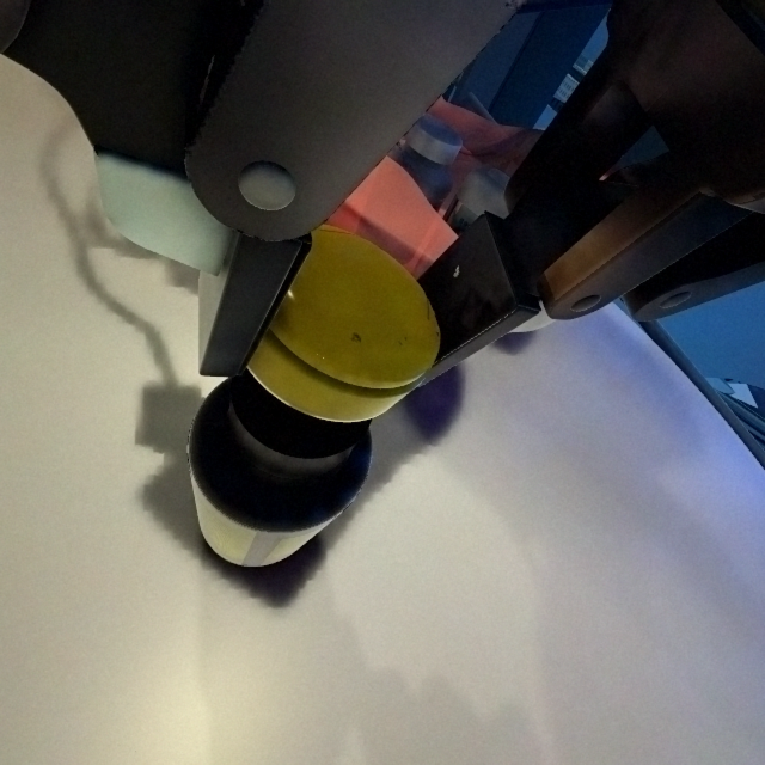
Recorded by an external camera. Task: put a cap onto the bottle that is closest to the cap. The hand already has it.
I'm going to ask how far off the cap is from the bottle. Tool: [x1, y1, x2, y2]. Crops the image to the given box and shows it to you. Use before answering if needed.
[150, 250, 460, 560]
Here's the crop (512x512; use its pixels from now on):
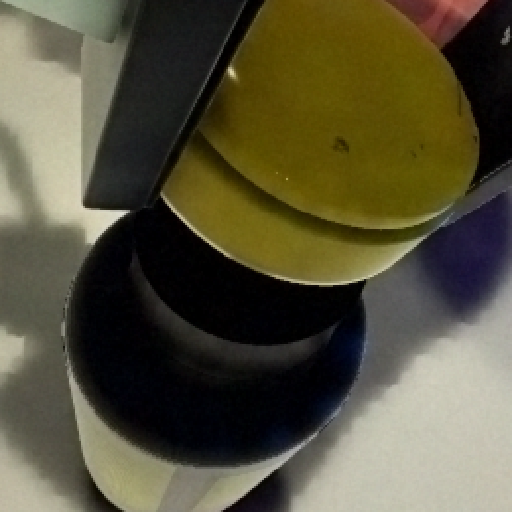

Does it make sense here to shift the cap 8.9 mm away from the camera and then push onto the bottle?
Not yet. That move goes the wrong way. Tilt the cap's upper end 7 deg left and 3 deg toward the camera, pivoting on its lower end. Shift the cap 8.9 mm toward the camera. Then guide it straight on.

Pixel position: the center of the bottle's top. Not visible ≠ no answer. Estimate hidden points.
(262, 232)

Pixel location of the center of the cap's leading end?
(296, 148)

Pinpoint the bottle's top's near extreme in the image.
(218, 338)

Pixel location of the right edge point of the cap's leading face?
(422, 215)

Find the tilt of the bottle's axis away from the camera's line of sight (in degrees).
33 deg

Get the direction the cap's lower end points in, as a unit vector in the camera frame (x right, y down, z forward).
[-0.49, 0.51, 0.70]

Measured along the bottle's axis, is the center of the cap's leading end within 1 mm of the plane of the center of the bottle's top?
No

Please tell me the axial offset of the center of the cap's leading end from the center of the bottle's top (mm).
8.2 mm

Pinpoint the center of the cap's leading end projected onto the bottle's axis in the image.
(276, 198)

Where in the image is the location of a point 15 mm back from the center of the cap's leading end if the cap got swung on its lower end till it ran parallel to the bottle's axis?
(331, 66)

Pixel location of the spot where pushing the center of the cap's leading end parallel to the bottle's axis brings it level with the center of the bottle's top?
(282, 183)
